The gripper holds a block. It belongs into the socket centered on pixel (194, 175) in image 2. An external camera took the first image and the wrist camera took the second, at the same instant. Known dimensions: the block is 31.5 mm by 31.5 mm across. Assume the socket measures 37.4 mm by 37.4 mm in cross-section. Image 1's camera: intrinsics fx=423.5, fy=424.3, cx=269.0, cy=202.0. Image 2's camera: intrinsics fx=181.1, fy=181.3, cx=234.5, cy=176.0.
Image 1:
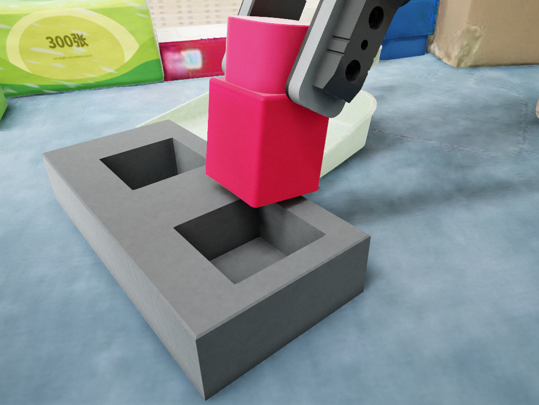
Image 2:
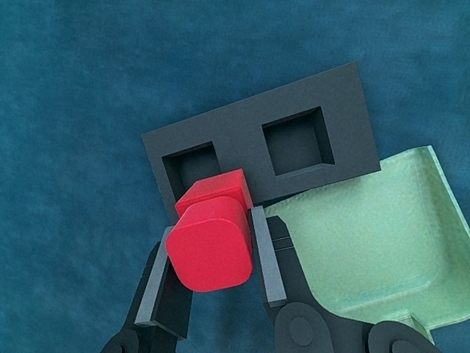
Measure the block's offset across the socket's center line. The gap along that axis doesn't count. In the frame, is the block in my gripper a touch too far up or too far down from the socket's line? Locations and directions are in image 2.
down
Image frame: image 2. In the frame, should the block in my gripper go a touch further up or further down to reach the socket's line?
up
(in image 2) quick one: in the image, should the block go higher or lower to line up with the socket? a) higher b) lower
a
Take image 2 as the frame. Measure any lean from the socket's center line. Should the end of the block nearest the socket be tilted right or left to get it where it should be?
right
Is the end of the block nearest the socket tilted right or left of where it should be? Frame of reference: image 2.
left
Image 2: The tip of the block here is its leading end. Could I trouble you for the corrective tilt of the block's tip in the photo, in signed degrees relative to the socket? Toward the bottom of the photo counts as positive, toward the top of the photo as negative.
+8°
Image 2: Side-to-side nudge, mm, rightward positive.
-22.0 mm
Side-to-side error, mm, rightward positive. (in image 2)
22.0 mm
